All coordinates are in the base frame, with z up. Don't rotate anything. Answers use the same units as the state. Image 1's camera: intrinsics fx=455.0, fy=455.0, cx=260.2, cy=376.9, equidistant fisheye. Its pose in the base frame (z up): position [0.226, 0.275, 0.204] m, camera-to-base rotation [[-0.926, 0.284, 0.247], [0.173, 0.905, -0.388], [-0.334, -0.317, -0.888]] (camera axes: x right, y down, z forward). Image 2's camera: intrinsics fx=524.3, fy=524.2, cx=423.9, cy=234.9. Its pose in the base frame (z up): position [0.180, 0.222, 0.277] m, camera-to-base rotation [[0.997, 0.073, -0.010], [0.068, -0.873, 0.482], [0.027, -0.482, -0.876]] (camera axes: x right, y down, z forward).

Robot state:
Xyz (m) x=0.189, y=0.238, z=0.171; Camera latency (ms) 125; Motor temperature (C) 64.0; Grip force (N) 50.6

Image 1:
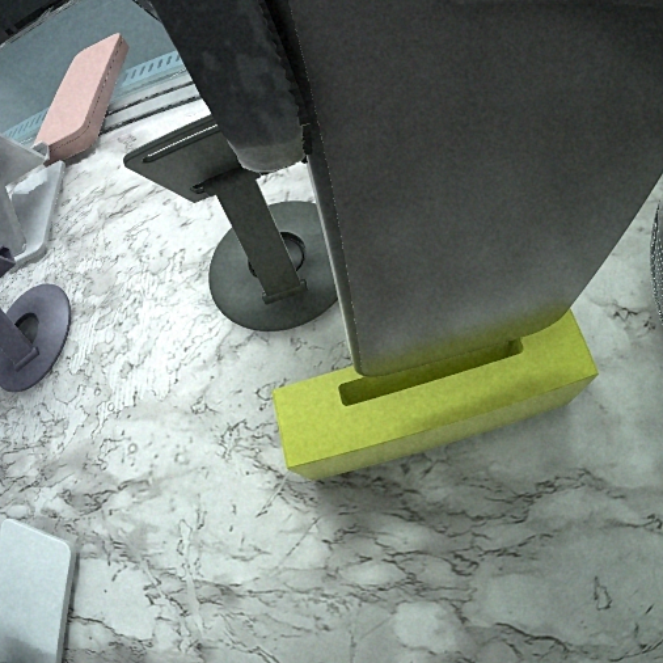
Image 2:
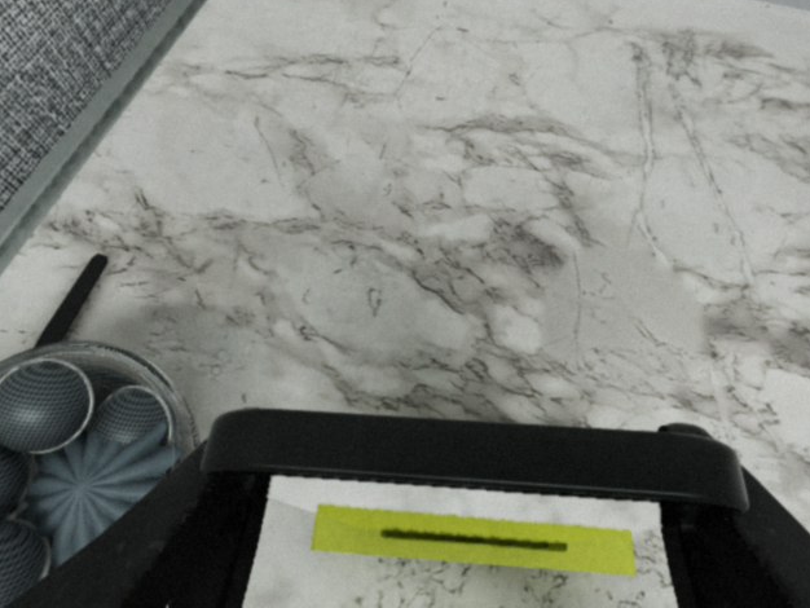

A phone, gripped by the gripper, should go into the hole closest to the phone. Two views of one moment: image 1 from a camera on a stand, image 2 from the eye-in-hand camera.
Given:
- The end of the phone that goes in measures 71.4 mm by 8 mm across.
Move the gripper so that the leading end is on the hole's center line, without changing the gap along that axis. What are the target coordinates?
x=0.197, y=0.236, z=0.171
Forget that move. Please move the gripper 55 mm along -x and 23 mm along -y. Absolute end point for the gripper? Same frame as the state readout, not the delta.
x=0.134, y=0.215, z=0.171
